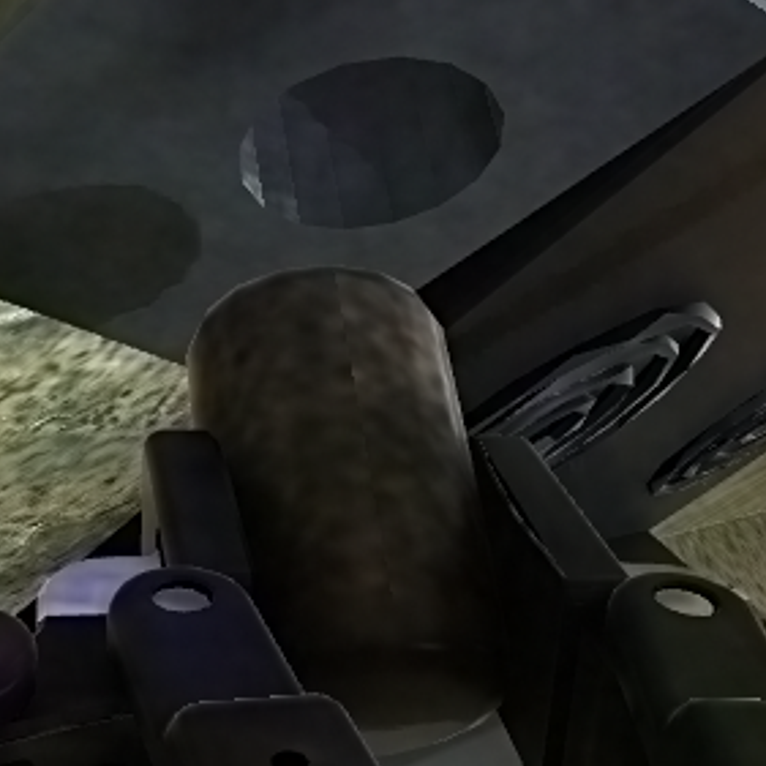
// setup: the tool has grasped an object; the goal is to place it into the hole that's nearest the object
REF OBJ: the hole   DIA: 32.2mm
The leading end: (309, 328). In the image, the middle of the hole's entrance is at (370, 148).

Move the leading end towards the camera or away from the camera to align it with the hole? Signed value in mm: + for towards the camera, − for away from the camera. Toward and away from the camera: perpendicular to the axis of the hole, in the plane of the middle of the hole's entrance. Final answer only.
+1
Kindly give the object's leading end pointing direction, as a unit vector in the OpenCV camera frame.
[-0.04, -0.82, 0.57]
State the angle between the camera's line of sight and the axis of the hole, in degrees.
51
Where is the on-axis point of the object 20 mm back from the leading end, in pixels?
(330, 476)
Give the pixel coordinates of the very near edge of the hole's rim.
(357, 59)
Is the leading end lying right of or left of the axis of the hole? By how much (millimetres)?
11 mm left
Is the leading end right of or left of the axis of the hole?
Left
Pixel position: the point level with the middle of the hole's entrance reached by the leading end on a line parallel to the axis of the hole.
(284, 172)
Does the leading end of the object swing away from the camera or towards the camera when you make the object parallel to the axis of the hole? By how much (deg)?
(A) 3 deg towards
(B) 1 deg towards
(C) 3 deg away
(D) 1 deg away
A
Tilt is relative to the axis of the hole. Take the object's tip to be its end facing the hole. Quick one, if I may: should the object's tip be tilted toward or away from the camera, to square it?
Toward
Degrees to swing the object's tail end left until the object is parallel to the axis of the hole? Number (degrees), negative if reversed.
-1
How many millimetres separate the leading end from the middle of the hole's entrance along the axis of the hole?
24 mm
